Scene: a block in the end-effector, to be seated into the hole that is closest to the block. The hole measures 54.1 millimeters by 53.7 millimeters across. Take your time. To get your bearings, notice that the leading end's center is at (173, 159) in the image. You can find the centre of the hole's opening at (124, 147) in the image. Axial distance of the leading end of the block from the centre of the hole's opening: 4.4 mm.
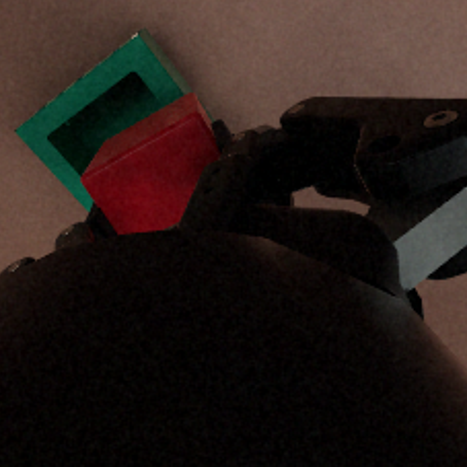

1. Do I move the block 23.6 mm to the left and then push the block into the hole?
Not yet. Swing the block's rear end 5 deg further from the camera, pivoting on its leading end. Turn it 6 deg anticlockwise, as seen from its rear end. Then make that move, and guide it straight in.

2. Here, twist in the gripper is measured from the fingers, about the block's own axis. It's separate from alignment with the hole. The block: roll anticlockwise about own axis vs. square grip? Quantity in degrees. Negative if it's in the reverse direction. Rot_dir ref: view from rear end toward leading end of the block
0

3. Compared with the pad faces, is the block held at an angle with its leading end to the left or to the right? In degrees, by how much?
Right, 1 deg

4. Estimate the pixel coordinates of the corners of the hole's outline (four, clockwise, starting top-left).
(45, 136), (134, 69), (203, 158), (116, 216)

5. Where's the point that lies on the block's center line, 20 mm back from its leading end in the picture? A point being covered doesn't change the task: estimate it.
(172, 174)

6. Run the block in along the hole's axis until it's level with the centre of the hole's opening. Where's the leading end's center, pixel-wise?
(173, 156)
